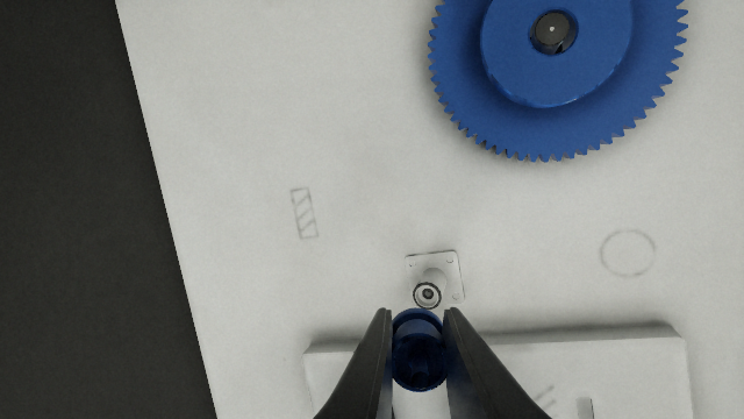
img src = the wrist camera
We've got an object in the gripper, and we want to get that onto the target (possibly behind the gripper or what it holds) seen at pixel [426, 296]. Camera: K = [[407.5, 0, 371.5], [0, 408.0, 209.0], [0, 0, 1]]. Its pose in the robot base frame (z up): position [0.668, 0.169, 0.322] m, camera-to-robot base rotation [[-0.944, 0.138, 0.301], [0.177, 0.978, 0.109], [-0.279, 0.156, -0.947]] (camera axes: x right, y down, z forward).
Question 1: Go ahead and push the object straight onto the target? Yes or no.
No. Tilt the object's tail end 11° to the left and 7° away from the viewer, pivoting on its leading end. Shift the object 1.3 mm to the left and 2.5 mm toward the viewer. Then push it straight on.

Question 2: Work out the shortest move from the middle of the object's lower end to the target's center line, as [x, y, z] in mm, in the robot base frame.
[-0.1, -2.8, 0.0]

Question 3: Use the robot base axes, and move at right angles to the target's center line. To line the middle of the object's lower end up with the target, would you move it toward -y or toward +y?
-y

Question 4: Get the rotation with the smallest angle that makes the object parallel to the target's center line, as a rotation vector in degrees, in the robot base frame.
[-1, 13, 0]
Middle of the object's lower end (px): [416, 334]
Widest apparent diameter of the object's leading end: 58 px
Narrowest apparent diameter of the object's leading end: 55 px
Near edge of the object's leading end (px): [426, 308]
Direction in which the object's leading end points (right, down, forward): [0.07, -0.11, 0.99]
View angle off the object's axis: 23°
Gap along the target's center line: 19.0 mm
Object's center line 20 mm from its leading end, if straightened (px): [399, 379]
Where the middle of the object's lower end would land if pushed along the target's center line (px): [427, 305]
